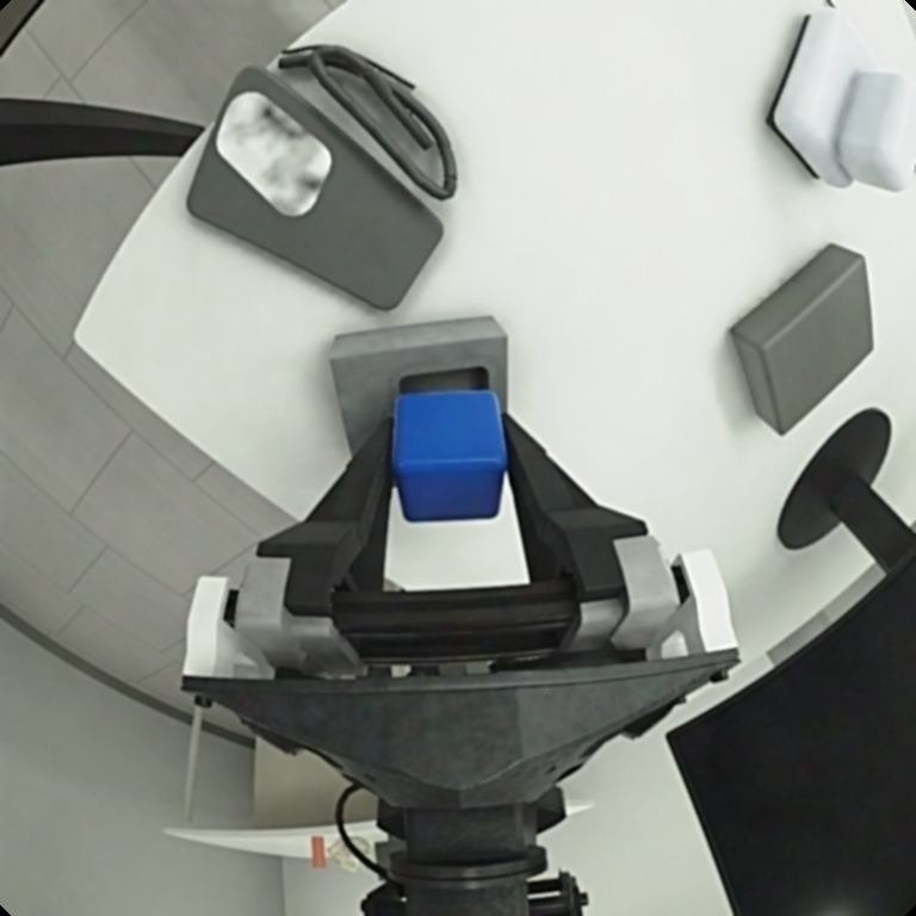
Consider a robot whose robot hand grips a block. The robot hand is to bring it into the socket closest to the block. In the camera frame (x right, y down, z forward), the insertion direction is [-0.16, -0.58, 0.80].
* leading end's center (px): [447, 422]
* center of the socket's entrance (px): [446, 410]
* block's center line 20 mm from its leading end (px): [448, 458]
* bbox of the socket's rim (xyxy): [397, 365, 490, 452]
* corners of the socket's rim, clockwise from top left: [397, 376], [488, 365], [490, 440], [408, 452]
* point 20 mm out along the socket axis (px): [453, 432]
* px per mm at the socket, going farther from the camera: 1.8
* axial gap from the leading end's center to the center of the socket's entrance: 18 mm
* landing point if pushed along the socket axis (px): [441, 402]
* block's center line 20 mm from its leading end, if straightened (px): [454, 448]
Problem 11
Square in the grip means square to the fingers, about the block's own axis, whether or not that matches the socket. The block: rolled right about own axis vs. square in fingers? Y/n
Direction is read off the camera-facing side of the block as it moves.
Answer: yes
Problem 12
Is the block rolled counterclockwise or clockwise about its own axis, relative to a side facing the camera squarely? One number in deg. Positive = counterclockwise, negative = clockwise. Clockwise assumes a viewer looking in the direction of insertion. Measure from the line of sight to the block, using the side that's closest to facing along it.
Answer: -1
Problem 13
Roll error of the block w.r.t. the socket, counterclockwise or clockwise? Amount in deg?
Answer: 1° clockwise
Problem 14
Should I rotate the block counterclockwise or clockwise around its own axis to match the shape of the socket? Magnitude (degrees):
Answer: 1° counterclockwise
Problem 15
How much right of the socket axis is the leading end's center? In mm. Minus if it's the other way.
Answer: -1
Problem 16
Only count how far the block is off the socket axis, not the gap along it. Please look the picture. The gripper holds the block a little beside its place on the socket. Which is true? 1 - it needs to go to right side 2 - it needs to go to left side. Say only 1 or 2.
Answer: 1
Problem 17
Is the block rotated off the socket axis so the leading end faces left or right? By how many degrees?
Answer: 9° right
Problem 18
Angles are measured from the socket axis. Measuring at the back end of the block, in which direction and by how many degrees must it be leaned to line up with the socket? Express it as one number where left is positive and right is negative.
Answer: -9°
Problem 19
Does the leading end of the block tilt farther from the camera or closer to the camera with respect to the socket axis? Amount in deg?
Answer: 14° closer
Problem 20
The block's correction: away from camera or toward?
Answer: Away from the camera.
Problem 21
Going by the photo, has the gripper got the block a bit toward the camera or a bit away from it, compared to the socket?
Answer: A bit toward the camera, 5 mm.
